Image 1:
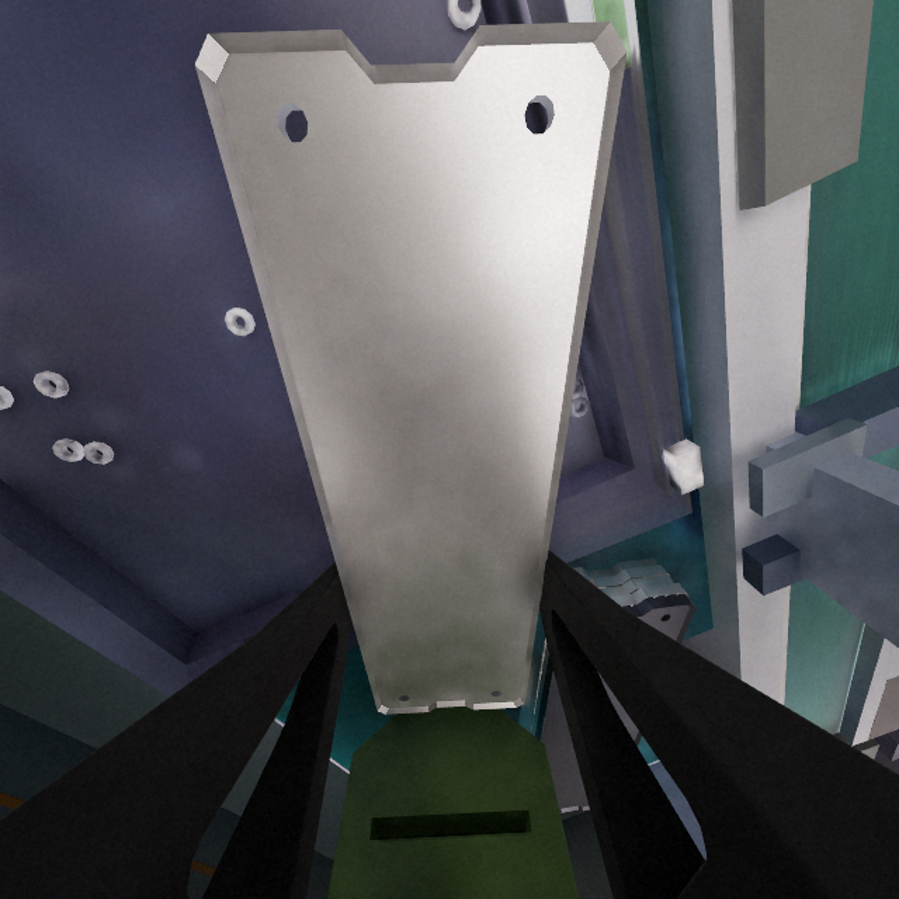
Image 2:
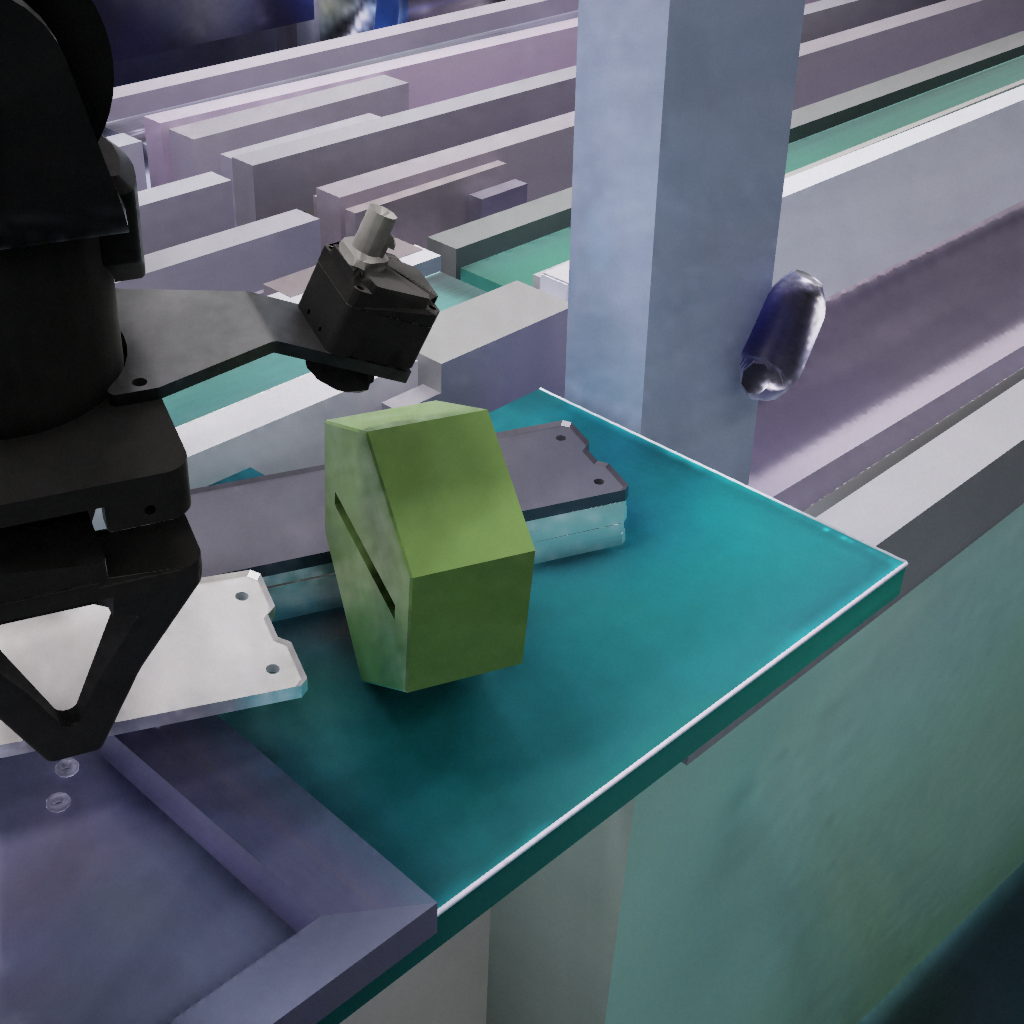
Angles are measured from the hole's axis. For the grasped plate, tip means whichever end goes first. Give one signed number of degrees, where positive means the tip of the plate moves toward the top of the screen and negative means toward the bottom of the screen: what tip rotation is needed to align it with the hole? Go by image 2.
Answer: 3
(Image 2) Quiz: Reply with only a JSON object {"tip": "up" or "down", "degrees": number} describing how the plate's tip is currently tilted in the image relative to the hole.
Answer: {"tip": "down", "degrees": 3}
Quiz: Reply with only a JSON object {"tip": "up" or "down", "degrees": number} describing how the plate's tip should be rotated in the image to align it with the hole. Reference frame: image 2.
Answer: {"tip": "up", "degrees": 3}
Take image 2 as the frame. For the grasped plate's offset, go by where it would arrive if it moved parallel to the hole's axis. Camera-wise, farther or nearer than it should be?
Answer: Farther
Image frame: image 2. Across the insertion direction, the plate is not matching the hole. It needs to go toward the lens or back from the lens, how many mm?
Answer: Toward the lens, 17.8 mm.
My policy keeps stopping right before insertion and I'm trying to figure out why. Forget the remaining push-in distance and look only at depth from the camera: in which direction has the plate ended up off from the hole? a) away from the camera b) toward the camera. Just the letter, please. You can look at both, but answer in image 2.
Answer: a
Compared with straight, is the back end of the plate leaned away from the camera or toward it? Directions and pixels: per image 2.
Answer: Toward the camera
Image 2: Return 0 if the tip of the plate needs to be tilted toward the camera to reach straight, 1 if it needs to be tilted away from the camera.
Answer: 0
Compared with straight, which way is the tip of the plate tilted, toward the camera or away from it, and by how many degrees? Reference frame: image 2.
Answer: Away from the camera, 3°
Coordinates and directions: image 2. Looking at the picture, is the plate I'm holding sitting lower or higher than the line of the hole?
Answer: lower
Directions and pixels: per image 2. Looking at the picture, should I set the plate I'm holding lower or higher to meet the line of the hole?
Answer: higher
